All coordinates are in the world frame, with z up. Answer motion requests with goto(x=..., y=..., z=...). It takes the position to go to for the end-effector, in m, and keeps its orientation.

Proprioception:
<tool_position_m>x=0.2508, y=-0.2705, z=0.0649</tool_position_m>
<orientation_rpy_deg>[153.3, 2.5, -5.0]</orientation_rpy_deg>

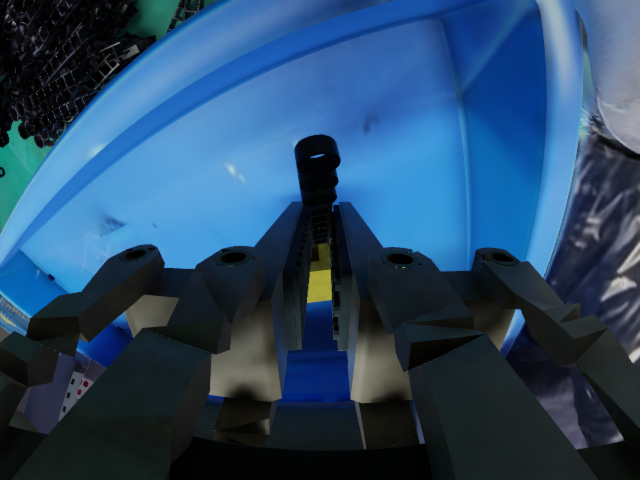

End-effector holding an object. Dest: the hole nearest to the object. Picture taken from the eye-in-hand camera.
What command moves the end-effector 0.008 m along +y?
goto(x=0.2508, y=-0.2625, z=0.0649)
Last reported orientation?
[153.3, 2.5, -5.0]
